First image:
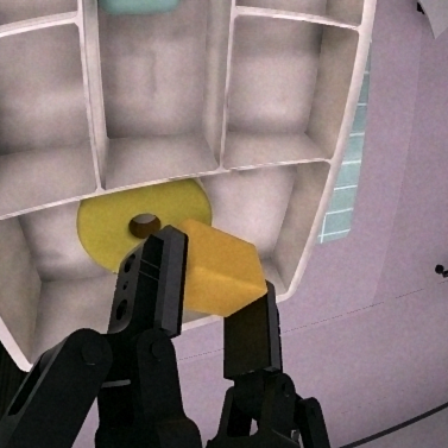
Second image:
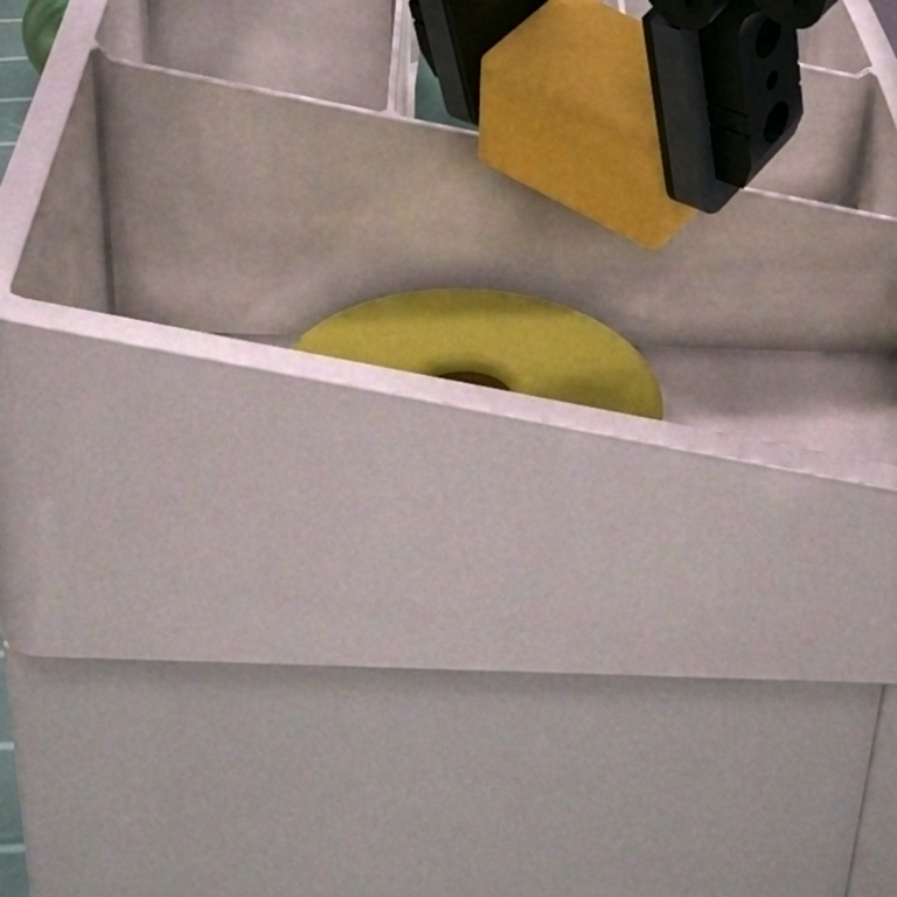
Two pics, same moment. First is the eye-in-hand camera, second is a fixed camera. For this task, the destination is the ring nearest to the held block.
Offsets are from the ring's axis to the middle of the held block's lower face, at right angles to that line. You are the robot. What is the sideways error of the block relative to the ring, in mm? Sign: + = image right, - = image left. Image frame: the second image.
+20.7 mm
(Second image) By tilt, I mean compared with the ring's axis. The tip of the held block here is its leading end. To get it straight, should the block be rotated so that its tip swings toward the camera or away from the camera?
Toward the camera
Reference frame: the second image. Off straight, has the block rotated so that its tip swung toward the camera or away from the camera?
Away from the camera
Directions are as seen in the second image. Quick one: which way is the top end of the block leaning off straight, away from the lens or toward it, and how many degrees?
Toward the lens, 14°
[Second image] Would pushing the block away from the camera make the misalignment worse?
Yes
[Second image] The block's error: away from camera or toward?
Away from the camera.
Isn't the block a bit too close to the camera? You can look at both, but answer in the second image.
No
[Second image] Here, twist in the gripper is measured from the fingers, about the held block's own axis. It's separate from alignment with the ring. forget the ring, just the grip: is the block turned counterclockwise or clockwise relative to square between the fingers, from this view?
counterclockwise
